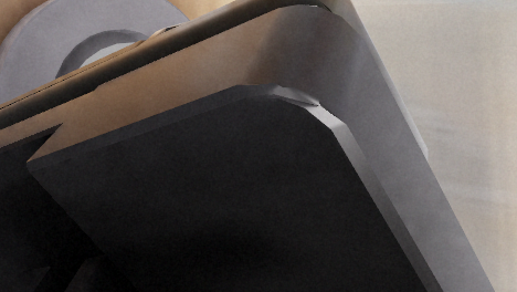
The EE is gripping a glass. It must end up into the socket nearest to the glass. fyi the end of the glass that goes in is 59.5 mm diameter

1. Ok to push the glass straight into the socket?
No. Shift the glass 5.4 mm up in the image and 3.4 mm away from the camera. Then slide it straight in.
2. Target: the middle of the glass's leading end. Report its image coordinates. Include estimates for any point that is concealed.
(131,107)
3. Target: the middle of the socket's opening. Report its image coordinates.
(121,94)
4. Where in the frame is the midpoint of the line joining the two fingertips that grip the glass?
(362,119)
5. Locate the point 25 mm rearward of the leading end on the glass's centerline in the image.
(154,110)
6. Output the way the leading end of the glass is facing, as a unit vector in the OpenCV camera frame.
[-0.62, 0.02, 0.79]
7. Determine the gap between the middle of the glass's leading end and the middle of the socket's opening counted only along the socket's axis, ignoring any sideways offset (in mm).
24.4
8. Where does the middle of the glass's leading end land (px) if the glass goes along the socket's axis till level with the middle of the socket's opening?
(112,103)
